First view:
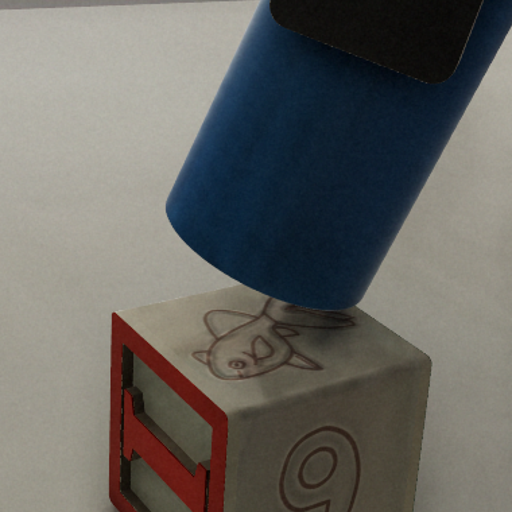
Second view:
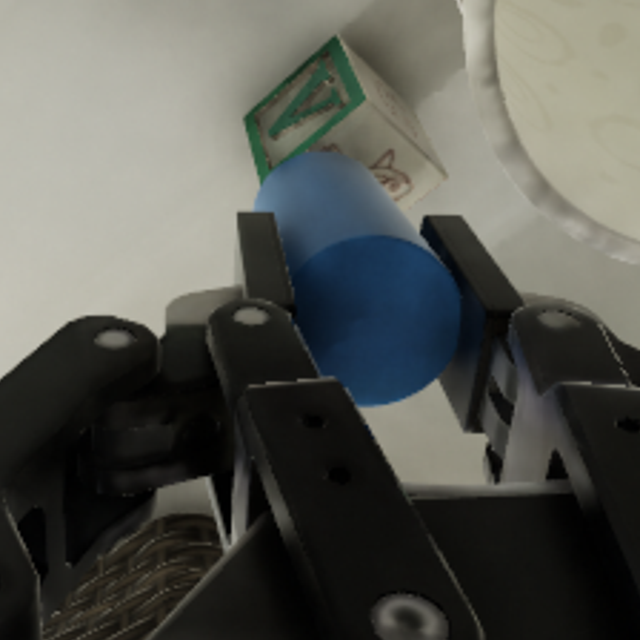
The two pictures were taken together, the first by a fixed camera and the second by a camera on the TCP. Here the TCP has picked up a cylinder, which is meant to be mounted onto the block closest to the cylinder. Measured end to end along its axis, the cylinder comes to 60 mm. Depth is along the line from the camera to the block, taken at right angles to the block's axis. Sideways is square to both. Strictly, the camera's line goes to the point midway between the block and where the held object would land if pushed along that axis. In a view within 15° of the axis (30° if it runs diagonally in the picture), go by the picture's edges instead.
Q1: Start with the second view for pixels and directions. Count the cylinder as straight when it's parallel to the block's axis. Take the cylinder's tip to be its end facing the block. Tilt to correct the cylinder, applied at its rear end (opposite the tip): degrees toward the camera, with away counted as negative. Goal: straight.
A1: -21°

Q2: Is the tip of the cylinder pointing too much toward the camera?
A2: No
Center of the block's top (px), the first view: (268, 332)
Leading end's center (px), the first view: (264, 249)
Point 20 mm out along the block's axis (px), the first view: (279, 186)
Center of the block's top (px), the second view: (355, 182)
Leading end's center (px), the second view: (318, 216)
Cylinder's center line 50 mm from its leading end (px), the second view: (360, 300)
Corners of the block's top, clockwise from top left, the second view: (260, 187), (366, 98), (450, 177), (345, 257)
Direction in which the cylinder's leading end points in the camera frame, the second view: [0.02, -0.32, 0.95]
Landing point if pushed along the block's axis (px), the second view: (312, 196)
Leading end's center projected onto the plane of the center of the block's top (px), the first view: (261, 299)
